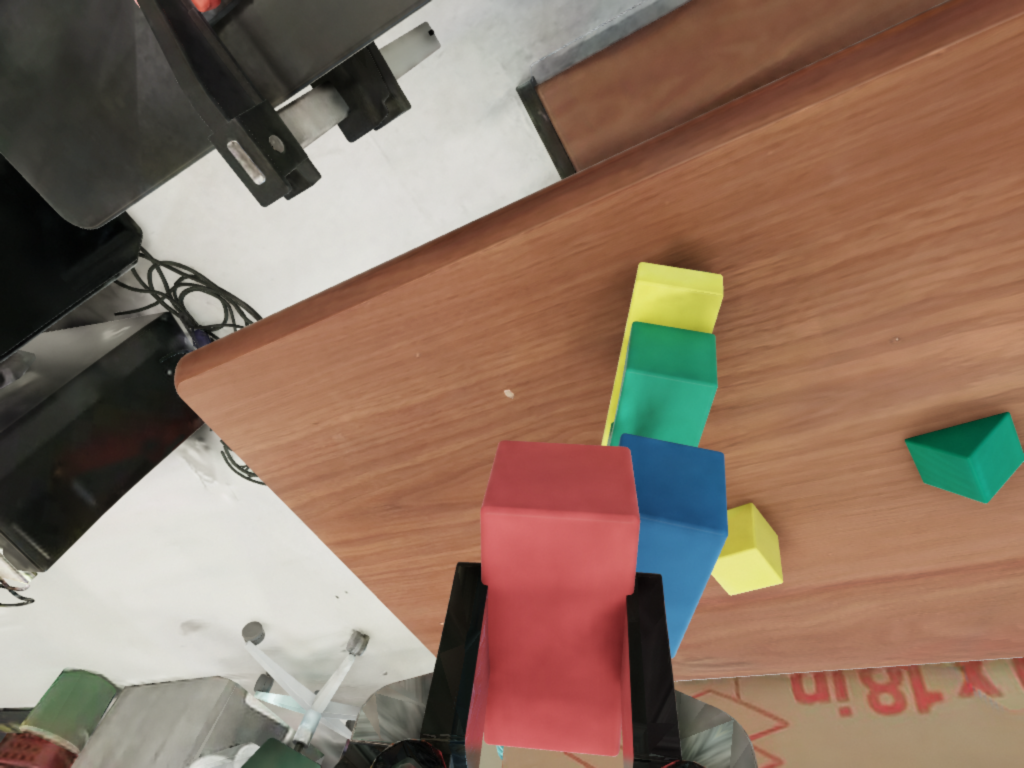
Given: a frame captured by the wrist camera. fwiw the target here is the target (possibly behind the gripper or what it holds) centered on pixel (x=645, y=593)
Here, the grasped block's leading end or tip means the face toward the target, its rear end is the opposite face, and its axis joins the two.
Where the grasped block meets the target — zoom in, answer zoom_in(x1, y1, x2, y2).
zoom_in(220, 168, 820, 768)
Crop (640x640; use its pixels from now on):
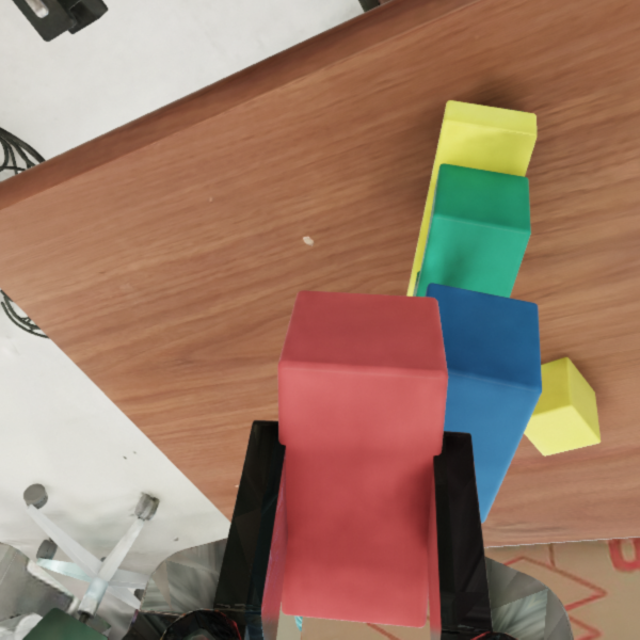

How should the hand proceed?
Swing the grasped block's rear end 5.9° left and 17.3° to the far side, pivoting on its leading end. Roll it 6.4° clockwise, as seen from its rear end. Move the grasped block 23 mm right and 26 mm to the far side. Then slide it straight on.

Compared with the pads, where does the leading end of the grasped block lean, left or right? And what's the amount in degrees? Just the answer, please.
0.3° right

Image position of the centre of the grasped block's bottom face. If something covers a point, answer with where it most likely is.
(362, 411)

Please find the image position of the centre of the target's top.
(454, 453)

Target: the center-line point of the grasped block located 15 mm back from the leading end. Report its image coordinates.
(359, 455)

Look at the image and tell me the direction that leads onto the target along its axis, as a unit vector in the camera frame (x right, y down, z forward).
[0.21, -0.61, 0.76]

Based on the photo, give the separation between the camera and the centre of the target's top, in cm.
19.2 cm

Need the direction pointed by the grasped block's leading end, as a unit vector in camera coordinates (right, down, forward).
[0.11, -0.37, 0.92]

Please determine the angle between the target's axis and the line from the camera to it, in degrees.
55.3

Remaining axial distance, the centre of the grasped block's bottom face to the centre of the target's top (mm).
12 mm

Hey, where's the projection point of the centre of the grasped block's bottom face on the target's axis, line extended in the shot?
(451, 494)

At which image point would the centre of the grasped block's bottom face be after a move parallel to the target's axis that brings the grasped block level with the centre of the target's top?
(370, 372)
